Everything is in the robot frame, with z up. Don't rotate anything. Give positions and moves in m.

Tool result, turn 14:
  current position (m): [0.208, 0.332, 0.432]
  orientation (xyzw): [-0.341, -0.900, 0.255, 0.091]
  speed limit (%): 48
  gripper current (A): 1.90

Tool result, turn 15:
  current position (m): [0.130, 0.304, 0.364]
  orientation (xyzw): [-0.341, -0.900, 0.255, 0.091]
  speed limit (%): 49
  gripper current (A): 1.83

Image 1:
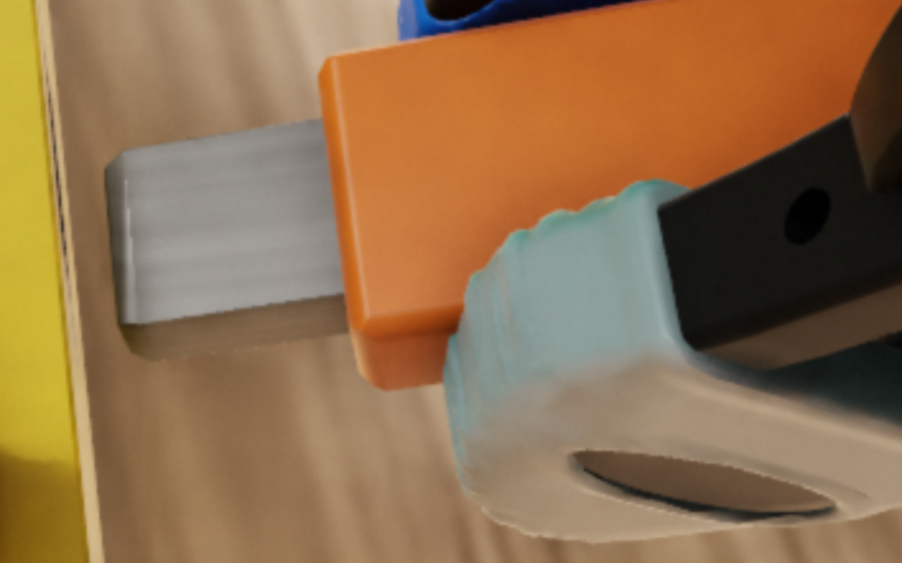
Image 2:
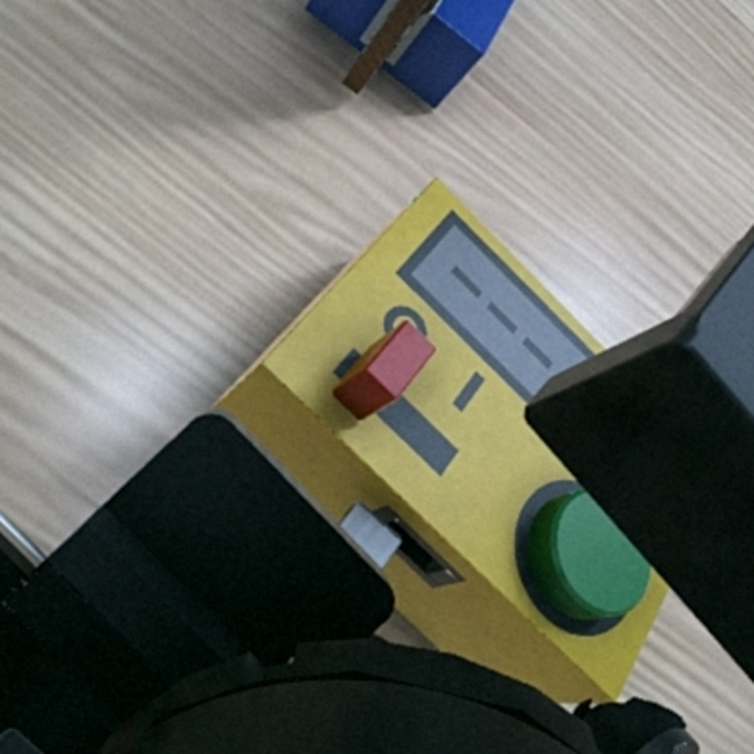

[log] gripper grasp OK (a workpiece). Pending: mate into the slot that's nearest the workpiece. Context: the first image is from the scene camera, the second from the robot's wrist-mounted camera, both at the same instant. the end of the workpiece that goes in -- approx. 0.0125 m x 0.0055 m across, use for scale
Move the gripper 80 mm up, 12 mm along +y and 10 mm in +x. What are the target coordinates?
[0.140, 0.316, 0.444]
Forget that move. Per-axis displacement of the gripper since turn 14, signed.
[-0.078, -0.028, -0.068]
